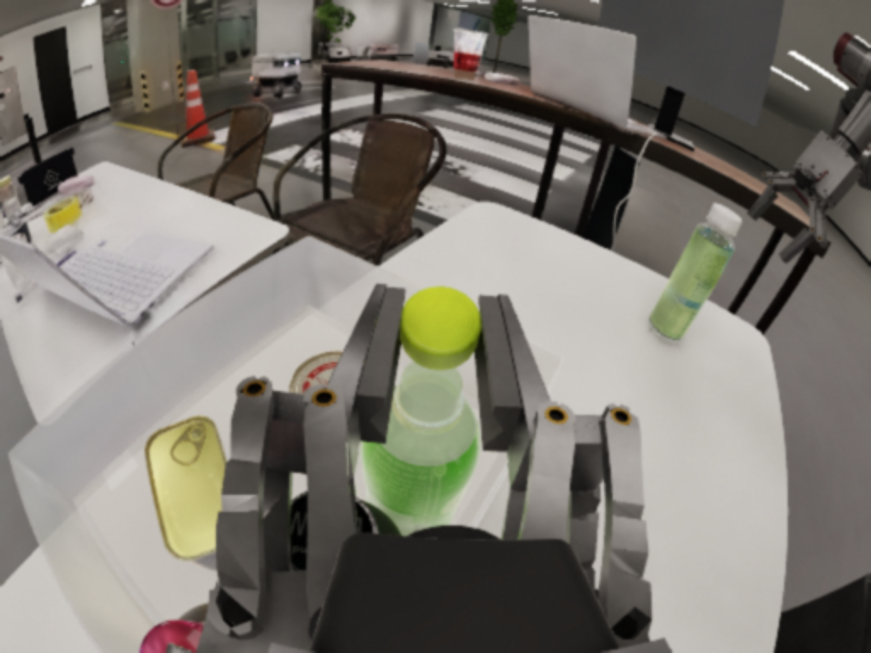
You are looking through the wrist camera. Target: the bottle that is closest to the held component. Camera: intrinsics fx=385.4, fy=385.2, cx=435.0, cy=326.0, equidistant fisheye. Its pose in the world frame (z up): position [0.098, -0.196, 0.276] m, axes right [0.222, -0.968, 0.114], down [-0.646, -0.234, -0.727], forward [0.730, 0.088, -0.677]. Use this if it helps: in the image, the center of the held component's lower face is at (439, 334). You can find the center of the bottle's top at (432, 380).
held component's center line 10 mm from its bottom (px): (440, 321)
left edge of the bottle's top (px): (401, 375)
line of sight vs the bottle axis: 39.3 degrees
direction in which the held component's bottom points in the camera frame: [-0.06, 0.50, 0.86]
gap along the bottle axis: 18.7 mm
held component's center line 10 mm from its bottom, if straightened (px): (442, 315)
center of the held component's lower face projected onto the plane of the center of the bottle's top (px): (433, 365)

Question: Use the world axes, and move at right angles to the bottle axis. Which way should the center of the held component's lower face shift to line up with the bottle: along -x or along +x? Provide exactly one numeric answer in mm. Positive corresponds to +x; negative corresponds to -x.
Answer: -8.2

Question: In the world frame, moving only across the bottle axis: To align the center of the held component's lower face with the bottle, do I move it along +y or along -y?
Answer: -y

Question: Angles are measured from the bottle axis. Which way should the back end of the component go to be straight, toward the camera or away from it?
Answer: Away from the camera, by 17.2°.

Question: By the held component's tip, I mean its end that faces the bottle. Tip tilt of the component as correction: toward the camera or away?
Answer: As correction, the tip should be tilted 17.2° toward the camera.

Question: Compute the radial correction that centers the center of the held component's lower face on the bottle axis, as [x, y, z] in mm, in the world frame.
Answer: [-8.2, -1.2, 0.0]

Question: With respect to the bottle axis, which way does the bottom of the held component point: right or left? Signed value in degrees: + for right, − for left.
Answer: +0.9

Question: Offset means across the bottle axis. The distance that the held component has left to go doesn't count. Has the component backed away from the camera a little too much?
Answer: Yes

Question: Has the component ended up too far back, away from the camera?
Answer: Yes

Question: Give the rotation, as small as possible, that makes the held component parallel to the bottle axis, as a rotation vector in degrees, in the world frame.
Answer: [-1, 17, 0]
